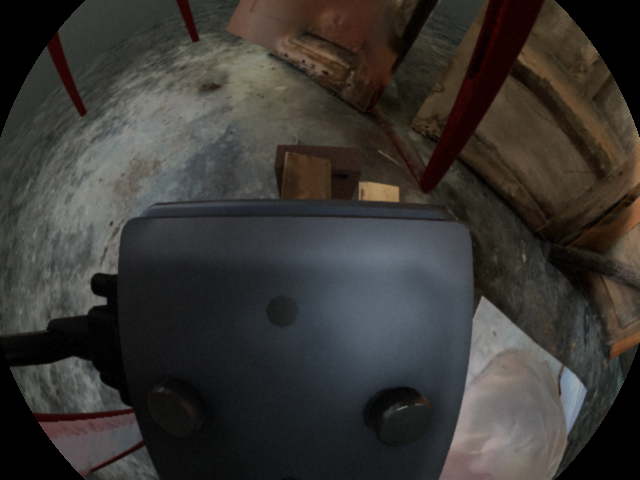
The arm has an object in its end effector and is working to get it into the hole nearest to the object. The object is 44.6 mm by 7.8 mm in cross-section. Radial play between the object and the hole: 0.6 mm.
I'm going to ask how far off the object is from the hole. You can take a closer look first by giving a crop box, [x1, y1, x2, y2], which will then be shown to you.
[210, 90, 360, 240]
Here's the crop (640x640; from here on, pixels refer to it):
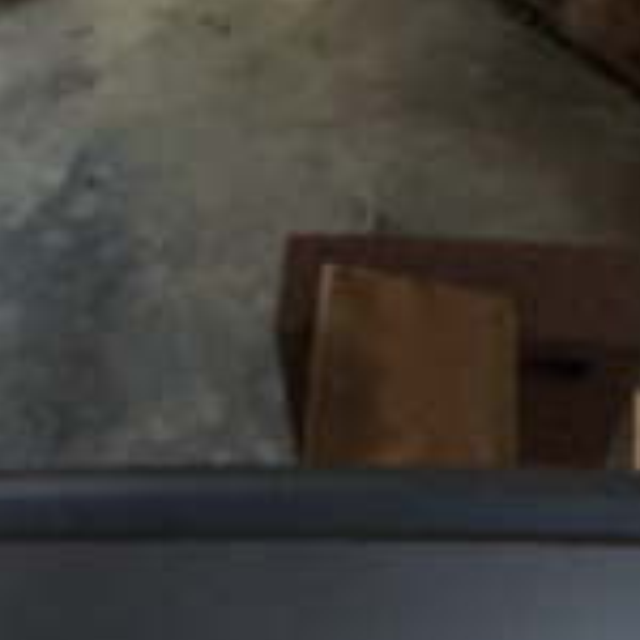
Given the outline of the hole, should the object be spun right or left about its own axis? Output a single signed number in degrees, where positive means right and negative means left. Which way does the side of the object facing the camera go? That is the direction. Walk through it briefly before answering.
Across its leading end, its midline runs from (321, 273) to (515, 304)
Matched to the hole, that would run from (320, 286) to (519, 292)
So it's rolled about 12° right
So: -12
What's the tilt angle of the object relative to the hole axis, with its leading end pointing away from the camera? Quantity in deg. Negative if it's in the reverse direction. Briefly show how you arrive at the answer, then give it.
Leading end at (420, 288)
30 mm back along its center line: (415, 399)
If it were straight, that would be at (415, 396)
The difference has a component of 3.3 px farther from the camera
At about 2.7 px/mm, that's 3.3 / 2.7 = 1.2 mm
Its rear end leans asin(1.2 / 30) = 2° that way, so its leading end points closer to the camera
So: -2
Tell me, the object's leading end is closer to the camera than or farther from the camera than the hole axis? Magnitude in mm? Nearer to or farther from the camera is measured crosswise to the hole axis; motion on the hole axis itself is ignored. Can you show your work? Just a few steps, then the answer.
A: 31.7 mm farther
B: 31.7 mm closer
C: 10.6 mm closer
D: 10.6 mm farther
Leading end at (420, 288), hole at (497, 366)
Gap along the axis ≈ 1.6 mm
Pushed straight in, it lands at (420, 282)
Its miss has a component of 82.1 px closer to the camera
Scale that way ≈ 2.59 px/mm
Offset = 82.1 / 2.59 = 31.7 mm
So: B
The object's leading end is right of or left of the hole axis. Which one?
Left
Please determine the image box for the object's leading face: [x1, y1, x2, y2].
[319, 262, 520, 314]
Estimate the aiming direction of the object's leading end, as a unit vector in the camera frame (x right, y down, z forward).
[0.01, -0.95, 0.31]
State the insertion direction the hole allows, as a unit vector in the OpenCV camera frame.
[0.01, -0.94, 0.35]
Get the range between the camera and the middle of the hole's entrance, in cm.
25.1 cm
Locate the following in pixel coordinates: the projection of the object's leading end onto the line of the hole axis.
(497, 371)
